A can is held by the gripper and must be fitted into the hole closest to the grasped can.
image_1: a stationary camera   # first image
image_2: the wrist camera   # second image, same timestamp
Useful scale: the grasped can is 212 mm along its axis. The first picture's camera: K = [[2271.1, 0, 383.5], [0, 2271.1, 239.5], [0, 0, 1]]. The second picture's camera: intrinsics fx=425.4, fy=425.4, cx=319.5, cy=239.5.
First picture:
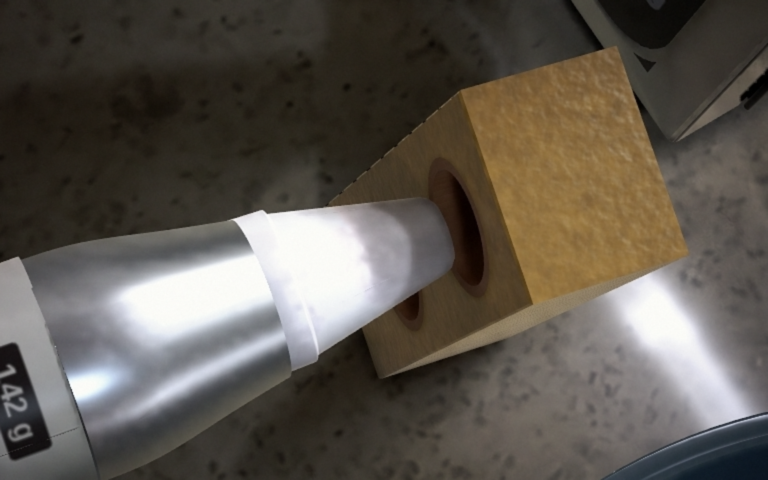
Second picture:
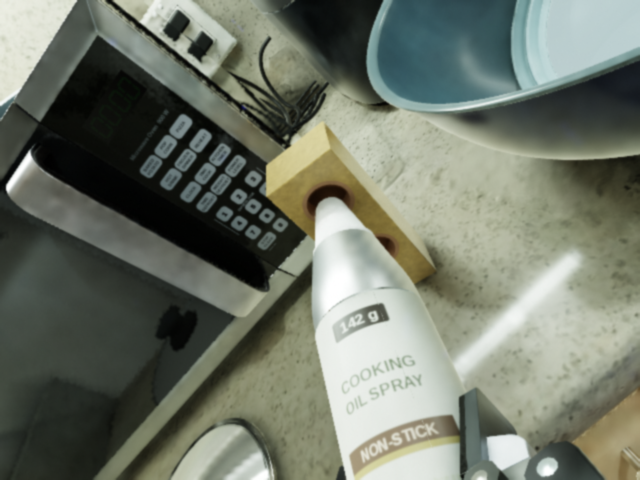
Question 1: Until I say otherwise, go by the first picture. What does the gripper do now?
Swing the can's back end 2° toward the top of the picture and 6° to the near side, pivoting on its leading end. Then slide it straight in.
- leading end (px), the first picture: (444, 231)
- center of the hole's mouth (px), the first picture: (458, 227)
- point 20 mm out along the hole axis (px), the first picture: (377, 252)
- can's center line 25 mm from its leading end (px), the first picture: (342, 267)
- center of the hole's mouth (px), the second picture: (328, 203)
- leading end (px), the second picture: (329, 206)
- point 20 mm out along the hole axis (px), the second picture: (332, 222)
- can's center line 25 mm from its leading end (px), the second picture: (338, 232)
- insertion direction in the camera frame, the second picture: [-0.10, -0.63, 0.77]
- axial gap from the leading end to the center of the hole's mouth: 3 mm
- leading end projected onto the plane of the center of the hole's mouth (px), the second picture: (328, 203)
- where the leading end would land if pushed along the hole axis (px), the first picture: (457, 227)
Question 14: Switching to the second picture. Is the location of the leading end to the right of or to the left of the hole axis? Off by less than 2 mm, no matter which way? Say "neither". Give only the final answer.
neither
